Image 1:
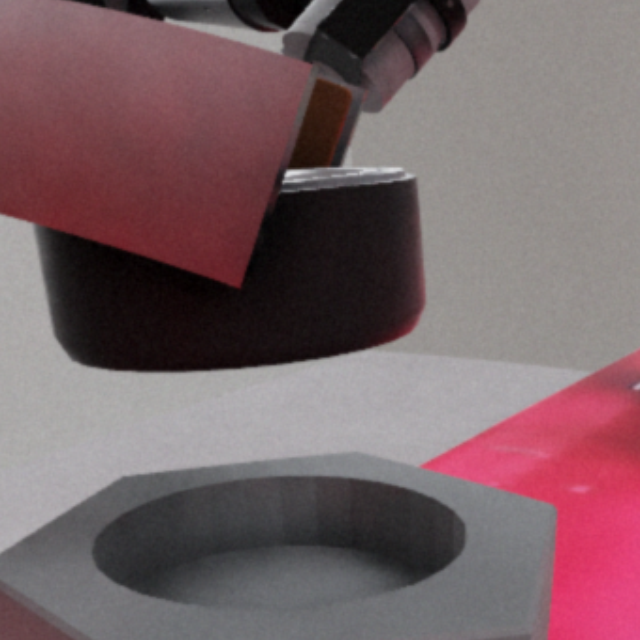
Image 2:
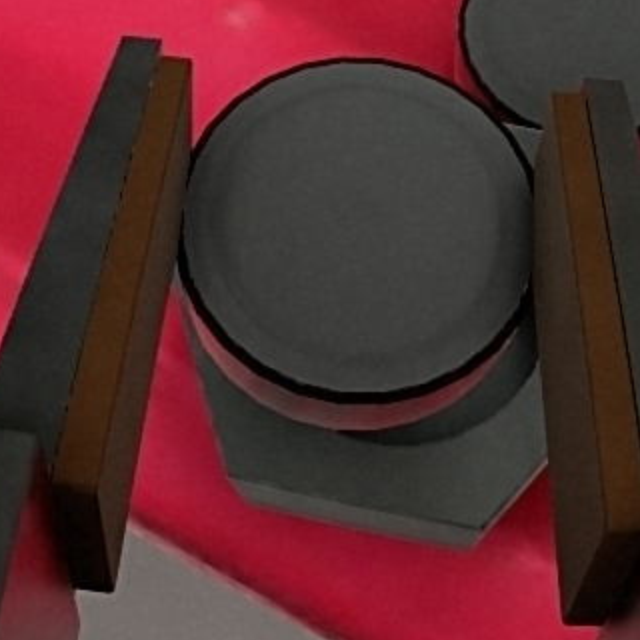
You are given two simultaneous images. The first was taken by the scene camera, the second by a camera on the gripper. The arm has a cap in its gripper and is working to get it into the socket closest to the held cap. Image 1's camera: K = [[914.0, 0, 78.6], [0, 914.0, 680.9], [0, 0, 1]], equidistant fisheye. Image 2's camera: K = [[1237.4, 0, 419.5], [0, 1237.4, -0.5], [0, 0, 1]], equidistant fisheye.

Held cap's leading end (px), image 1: (240, 327)
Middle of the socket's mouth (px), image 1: (278, 529)
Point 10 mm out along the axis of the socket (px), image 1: (271, 426)
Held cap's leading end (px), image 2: (353, 268)
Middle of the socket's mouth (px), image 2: (400, 297)
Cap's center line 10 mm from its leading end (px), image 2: (358, 234)
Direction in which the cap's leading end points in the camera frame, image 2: [-0.10, 0.52, 0.85]
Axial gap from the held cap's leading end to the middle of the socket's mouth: 19 mm
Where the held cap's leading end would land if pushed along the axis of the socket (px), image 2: (357, 319)
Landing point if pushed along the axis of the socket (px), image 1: (257, 512)
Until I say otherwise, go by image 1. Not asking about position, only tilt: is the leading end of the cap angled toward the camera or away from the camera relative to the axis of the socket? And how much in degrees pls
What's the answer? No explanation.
Away, 4°
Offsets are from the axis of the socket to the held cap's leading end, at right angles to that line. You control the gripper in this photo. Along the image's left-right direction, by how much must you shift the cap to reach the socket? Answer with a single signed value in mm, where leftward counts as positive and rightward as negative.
-2 mm
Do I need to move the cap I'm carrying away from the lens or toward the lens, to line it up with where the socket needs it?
I need to move it toward the lens.
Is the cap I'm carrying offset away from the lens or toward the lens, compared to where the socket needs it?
It's offset away from the lens.
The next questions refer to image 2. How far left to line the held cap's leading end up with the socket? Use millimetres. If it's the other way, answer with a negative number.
-5
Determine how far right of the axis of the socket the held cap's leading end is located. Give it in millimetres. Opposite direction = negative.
-5
